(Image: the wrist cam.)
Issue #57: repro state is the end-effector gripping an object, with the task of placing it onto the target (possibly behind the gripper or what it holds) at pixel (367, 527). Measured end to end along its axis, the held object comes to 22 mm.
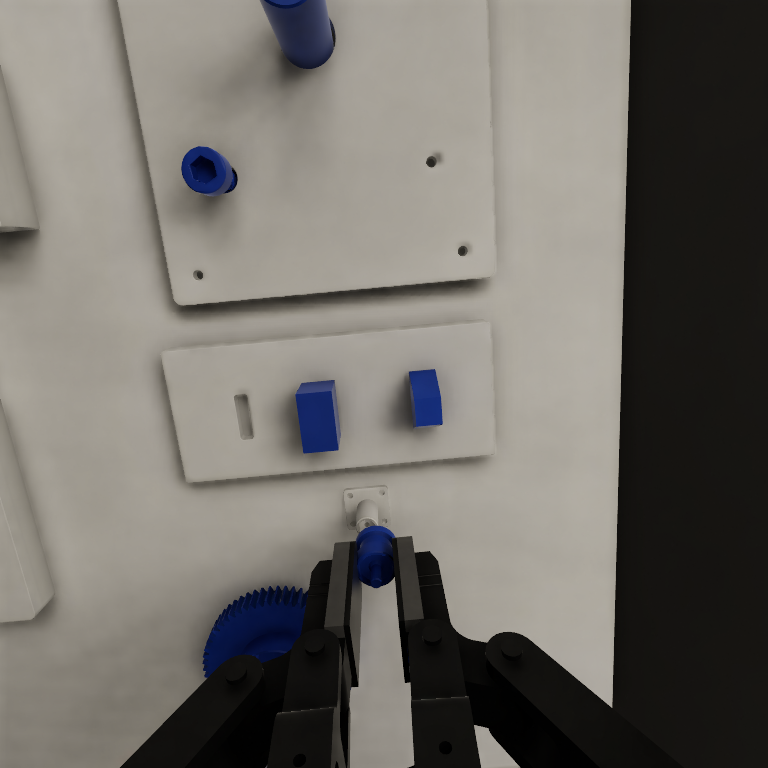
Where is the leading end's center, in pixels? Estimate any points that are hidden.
[376, 543]
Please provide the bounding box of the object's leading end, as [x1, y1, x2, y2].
[355, 524, 396, 561]
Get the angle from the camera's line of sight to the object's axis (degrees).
32
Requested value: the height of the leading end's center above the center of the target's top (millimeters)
10.9
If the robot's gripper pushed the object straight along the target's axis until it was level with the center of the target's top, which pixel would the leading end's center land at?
[375, 527]
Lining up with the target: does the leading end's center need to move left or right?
Left
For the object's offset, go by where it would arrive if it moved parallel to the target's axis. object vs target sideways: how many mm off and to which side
3.2 mm, right
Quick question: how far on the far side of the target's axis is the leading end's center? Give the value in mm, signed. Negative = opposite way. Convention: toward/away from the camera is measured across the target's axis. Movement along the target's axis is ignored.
-0.2
